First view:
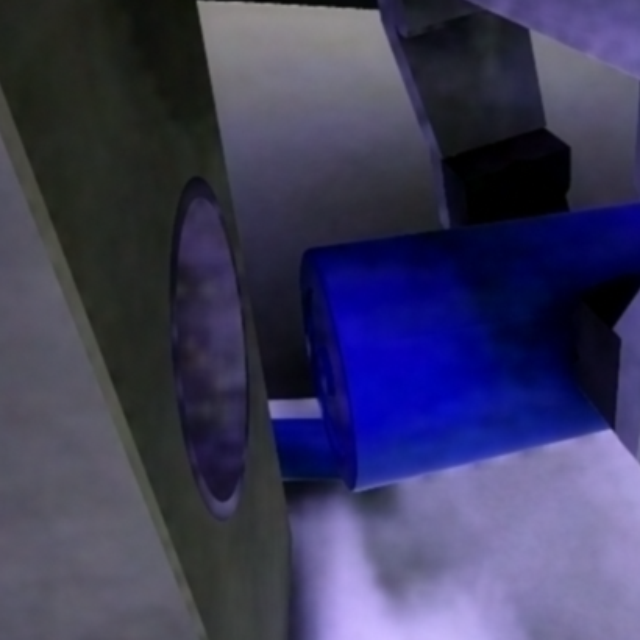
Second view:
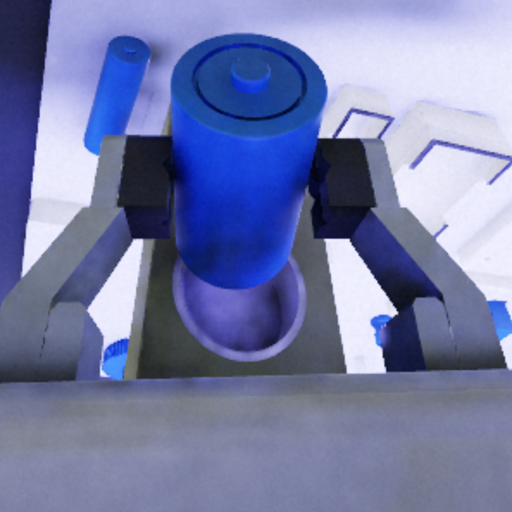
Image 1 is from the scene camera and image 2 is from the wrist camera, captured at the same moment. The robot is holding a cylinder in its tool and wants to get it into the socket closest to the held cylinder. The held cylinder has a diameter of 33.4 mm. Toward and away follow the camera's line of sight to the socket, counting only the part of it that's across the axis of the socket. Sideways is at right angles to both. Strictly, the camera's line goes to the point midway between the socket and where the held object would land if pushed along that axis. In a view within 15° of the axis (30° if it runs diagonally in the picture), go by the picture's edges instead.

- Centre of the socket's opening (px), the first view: (219,352)
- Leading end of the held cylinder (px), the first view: (321,373)
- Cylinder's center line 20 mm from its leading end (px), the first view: (457,347)
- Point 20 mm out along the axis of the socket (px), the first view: (384,343)
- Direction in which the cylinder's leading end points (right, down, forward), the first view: [-0.95, 0.19, -0.25]
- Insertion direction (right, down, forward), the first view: [-0.99, 0.06, -0.08]
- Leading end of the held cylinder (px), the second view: (234,233)
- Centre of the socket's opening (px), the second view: (241,283)
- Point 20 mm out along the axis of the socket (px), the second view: (262,247)
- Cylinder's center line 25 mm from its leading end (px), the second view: (240,177)
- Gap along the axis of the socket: 12 mm
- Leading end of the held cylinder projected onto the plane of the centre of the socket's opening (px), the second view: (224,254)
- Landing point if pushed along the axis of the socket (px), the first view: (235,378)
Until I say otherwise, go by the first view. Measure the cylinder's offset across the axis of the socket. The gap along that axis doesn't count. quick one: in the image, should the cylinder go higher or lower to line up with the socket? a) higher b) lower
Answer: a
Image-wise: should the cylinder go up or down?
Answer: Up
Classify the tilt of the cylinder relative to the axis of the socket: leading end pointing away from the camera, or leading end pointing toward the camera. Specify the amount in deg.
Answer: Toward, 10.3°
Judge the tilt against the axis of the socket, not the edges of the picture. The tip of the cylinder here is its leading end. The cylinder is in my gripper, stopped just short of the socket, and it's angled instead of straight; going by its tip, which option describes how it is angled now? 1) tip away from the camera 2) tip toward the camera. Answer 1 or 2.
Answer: 2
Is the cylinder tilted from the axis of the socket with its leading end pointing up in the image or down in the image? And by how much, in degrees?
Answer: Down, 7.4°
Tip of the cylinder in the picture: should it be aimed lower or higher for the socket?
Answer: higher
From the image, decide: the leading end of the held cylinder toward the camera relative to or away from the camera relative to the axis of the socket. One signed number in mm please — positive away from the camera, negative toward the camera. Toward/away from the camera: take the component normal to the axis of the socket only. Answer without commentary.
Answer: 9
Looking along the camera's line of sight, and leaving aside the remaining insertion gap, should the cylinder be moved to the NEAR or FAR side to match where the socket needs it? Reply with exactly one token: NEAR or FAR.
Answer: NEAR
